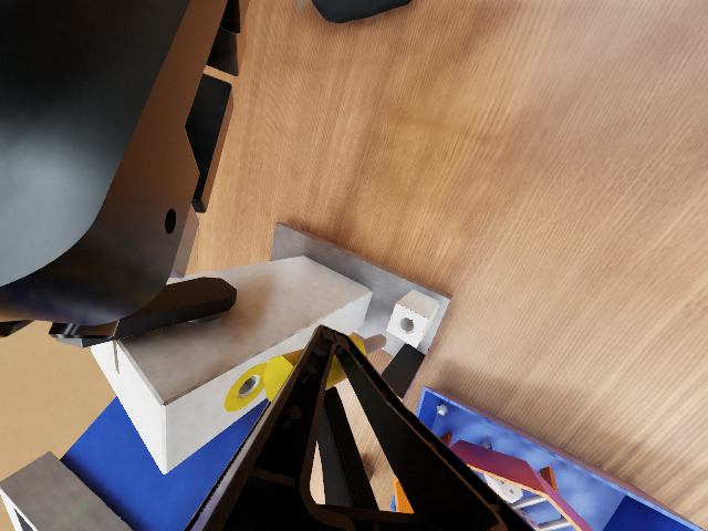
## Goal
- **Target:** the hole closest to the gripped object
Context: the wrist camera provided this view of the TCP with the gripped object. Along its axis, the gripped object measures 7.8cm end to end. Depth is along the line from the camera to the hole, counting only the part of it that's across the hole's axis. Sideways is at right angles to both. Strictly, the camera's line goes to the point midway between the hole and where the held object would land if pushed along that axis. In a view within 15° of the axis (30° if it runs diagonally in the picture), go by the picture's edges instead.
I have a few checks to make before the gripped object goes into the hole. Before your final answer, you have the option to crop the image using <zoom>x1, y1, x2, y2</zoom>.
<zoom>340, 270, 460, 390</zoom>
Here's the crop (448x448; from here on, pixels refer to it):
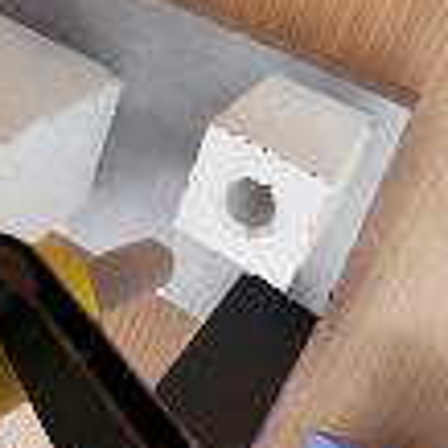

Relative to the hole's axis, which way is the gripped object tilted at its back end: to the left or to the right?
left

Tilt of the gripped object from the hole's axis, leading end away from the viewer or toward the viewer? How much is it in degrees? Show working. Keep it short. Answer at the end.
Leading end at x=163, y=258
20 mm back along its center line: x=104, y=283
If it were straight, that would be at x=105, y=317
The difference has a component of 20.2 px toward the viewer
At about 5.5 px/mm, that's 20.2 / 5.5 = 3.7 mm
Its back end leans asin(3.7 / 20) = 11° that way, so its leading end points away from the viewer
Answer: away, 11 degrees
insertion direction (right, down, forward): [0.52, -0.15, 0.84]
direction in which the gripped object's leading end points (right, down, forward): [0.53, 0.10, 0.84]
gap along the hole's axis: 28.2 mm
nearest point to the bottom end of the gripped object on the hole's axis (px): x=188, y=271
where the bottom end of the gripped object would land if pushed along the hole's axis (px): x=224, y=195
